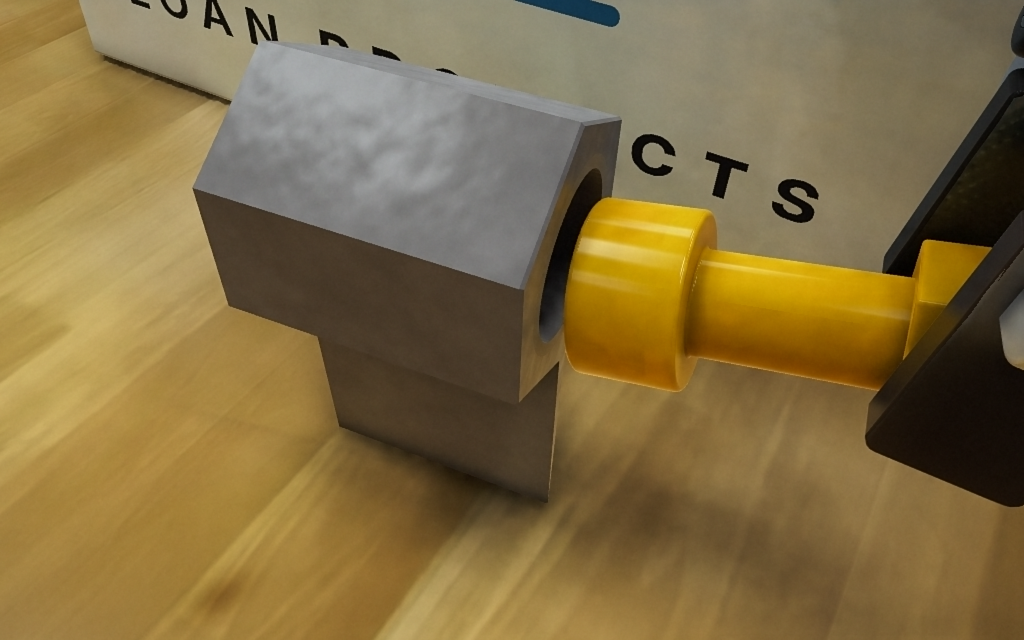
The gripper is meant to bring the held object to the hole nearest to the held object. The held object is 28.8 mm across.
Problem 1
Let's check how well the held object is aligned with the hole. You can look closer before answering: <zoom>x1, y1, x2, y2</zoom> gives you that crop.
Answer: <zoom>420, 0, 1020, 600</zoom>
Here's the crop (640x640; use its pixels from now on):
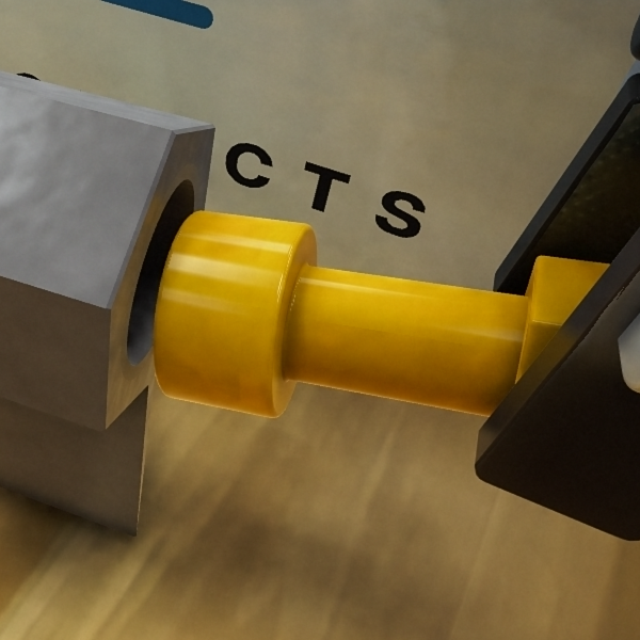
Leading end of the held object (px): [184, 304]
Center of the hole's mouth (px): [162, 273]
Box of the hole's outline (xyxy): [126, 179, 194, 365]
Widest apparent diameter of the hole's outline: 194 px
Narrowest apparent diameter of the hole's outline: 39 px
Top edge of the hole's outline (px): [190, 180]
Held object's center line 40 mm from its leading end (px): [459, 349]
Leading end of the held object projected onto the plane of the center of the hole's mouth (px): [154, 295]
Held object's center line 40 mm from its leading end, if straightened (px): [449, 384]
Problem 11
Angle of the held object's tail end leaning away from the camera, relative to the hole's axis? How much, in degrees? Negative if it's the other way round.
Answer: -6
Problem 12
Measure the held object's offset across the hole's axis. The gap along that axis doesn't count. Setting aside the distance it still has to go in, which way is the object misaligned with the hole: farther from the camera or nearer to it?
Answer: Nearer
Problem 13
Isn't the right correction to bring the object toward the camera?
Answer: No
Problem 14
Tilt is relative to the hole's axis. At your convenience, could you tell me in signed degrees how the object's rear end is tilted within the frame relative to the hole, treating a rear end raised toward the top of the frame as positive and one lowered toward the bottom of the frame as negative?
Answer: +7°
